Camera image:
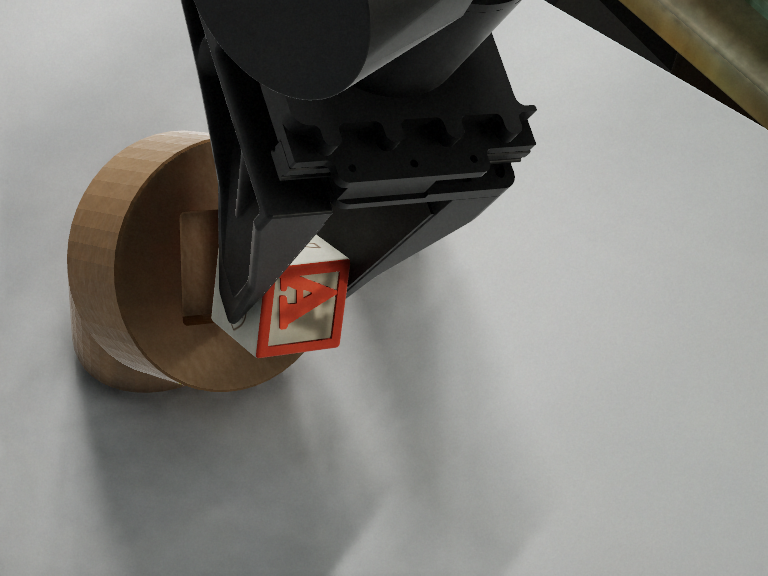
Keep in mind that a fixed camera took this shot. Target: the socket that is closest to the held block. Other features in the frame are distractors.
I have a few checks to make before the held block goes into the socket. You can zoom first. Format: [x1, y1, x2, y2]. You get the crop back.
[130, 160, 360, 390]
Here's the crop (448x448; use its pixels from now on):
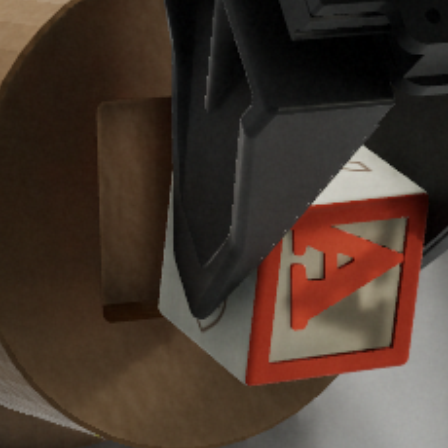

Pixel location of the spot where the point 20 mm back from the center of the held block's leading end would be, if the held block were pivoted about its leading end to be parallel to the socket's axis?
[309, 230]

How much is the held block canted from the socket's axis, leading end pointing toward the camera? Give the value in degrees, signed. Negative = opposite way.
+4

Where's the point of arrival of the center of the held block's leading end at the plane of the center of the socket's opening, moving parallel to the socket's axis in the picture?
[199, 207]

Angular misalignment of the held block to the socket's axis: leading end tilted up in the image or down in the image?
up

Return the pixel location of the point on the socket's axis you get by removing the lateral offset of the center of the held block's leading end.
[244, 214]

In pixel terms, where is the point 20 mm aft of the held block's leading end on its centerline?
[307, 266]

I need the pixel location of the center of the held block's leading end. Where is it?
[246, 217]

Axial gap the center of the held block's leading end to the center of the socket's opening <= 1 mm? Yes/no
no

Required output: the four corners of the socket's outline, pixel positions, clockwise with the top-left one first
[96, 102], [289, 86], [295, 303], [103, 325]

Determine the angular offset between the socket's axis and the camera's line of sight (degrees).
30°

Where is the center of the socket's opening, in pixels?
[197, 204]

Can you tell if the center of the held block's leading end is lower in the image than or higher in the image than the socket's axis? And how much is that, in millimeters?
lower, 0.4 mm

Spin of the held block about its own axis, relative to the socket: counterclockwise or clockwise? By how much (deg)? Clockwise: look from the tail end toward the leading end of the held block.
counterclockwise, 1°
